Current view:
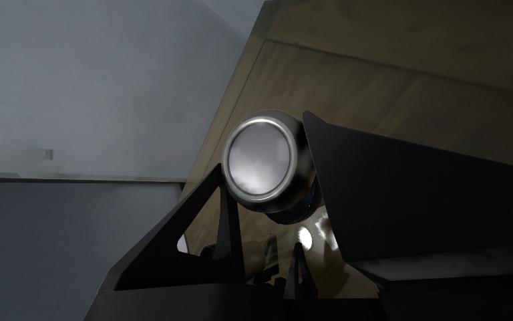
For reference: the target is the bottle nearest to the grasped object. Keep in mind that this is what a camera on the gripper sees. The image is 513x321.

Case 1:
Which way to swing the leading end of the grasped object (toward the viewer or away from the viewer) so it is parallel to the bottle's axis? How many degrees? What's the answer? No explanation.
15 degrees toward

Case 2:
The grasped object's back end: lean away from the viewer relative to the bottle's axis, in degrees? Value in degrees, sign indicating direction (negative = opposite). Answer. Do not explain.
-15

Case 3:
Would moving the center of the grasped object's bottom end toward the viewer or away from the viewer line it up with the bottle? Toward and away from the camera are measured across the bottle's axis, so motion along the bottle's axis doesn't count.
Away

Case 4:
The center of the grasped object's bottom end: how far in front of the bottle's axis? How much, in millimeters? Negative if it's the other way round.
6

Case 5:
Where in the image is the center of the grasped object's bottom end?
[265, 160]

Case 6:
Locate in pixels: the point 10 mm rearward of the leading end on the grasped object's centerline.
[257, 158]

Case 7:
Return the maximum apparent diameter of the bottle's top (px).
79

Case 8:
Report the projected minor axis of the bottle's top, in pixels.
62

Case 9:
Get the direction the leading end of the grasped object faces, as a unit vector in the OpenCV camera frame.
[0.52, 0.12, 0.84]

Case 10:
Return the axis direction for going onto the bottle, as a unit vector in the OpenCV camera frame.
[0.72, 0.11, 0.68]

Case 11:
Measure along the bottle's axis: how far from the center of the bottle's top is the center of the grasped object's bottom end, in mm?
24 mm

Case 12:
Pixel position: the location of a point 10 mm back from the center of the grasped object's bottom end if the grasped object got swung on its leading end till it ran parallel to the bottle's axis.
[254, 158]

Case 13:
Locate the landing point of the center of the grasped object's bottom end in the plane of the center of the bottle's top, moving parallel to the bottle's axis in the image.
[287, 164]
